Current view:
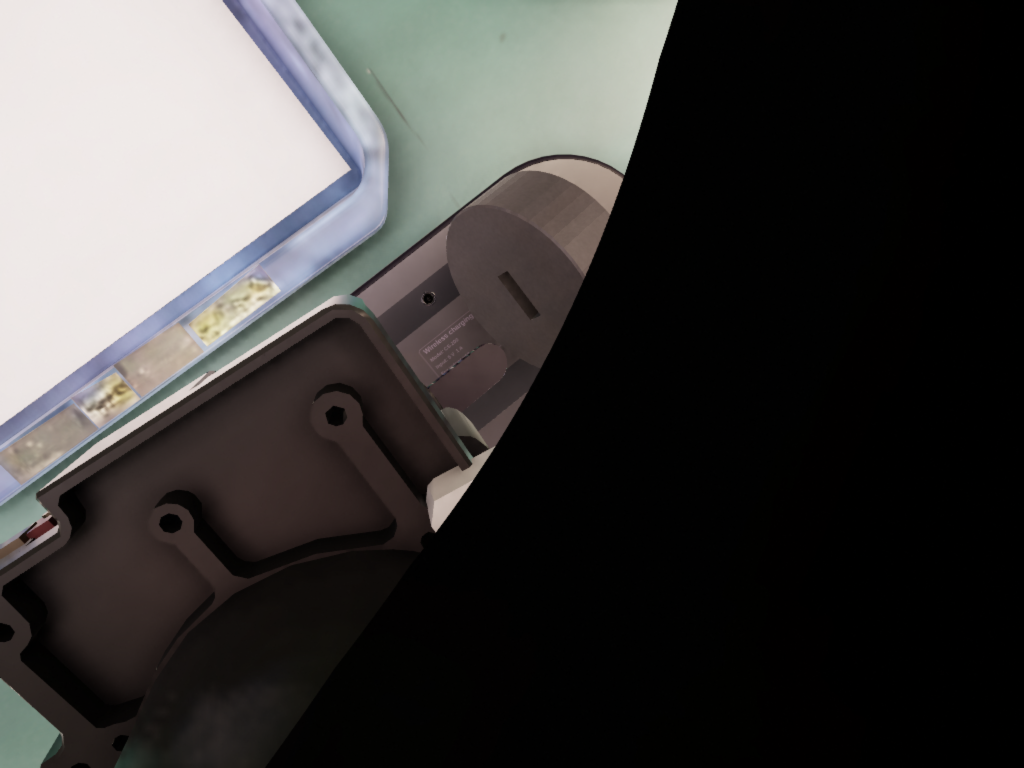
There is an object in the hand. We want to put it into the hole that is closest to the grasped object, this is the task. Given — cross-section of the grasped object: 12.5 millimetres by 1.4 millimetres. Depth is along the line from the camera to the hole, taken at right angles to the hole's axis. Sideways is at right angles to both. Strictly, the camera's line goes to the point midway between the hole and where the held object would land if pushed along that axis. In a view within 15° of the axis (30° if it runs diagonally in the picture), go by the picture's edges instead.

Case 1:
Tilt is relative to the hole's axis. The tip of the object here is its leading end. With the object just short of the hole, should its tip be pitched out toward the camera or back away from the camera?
Back away from the camera
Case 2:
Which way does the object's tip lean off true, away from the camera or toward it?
Toward
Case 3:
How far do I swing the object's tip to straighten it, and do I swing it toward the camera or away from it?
5°, away from the camera
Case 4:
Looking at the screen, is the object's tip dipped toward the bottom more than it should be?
Yes
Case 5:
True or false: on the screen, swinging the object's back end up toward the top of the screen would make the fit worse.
True
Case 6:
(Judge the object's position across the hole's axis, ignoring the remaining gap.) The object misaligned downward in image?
Yes
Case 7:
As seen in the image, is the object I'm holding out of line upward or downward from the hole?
downward
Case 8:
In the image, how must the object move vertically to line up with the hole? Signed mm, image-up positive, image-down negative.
+9.3 mm
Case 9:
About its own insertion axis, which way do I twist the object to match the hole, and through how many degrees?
Counterclockwise, through 8 degrees.
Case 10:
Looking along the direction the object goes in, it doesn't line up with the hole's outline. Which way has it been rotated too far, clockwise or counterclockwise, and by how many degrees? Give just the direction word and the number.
clockwise 8
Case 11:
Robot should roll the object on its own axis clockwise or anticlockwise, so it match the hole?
anticlockwise
